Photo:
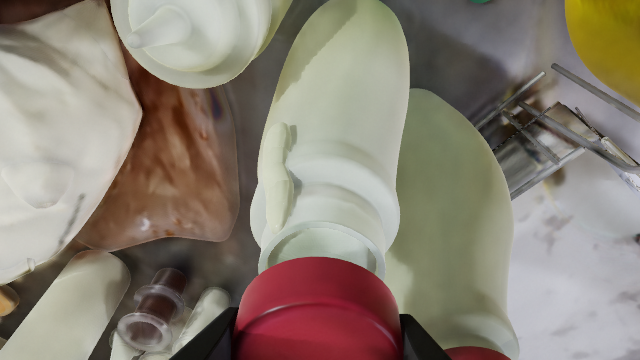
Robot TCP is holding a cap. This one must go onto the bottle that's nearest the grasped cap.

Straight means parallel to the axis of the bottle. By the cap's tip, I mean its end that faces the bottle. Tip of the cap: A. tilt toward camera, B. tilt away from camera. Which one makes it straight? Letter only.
A
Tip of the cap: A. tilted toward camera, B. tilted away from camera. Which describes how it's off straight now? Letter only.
B
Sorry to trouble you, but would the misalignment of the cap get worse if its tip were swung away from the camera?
Yes
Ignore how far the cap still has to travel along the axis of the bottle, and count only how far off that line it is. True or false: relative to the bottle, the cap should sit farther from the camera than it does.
False
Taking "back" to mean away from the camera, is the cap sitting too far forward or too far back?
too far back
